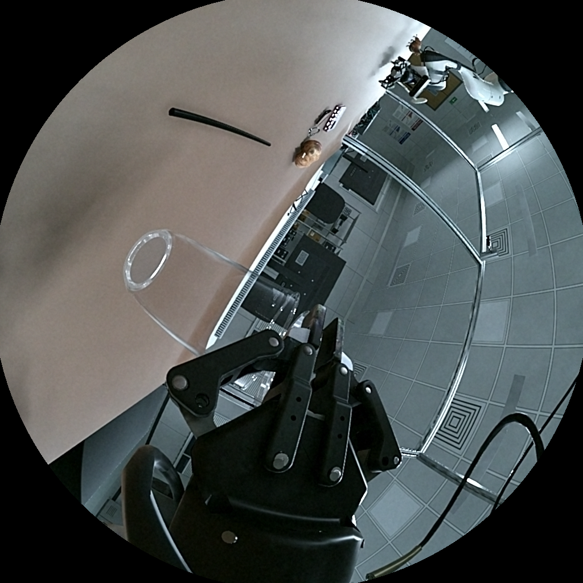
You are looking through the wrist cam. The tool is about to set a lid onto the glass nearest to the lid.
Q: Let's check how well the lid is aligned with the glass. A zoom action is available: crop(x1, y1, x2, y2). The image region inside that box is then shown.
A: crop(120, 230, 360, 470)
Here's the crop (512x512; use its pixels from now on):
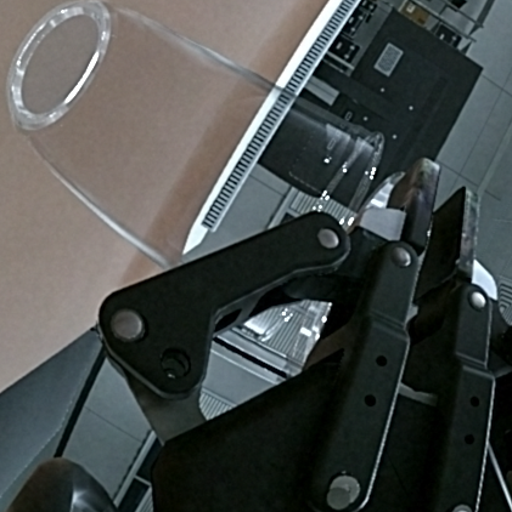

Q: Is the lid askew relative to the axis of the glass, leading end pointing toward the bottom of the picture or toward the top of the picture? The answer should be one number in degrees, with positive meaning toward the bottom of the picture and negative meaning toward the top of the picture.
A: 2

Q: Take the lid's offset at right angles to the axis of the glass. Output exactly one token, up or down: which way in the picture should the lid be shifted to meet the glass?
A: up

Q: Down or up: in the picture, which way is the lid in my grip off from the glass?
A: down

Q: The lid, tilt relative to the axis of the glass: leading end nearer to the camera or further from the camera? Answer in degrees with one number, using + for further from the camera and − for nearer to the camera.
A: 1

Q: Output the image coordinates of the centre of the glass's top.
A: (319, 236)

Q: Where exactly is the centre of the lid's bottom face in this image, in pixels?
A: (341, 277)

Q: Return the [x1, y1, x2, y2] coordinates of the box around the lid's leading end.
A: [285, 171, 407, 388]

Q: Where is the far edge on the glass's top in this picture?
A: (307, 232)

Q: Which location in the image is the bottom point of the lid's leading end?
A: (285, 380)

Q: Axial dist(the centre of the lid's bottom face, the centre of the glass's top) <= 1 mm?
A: No

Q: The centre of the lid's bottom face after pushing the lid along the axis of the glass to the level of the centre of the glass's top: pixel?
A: (306, 258)
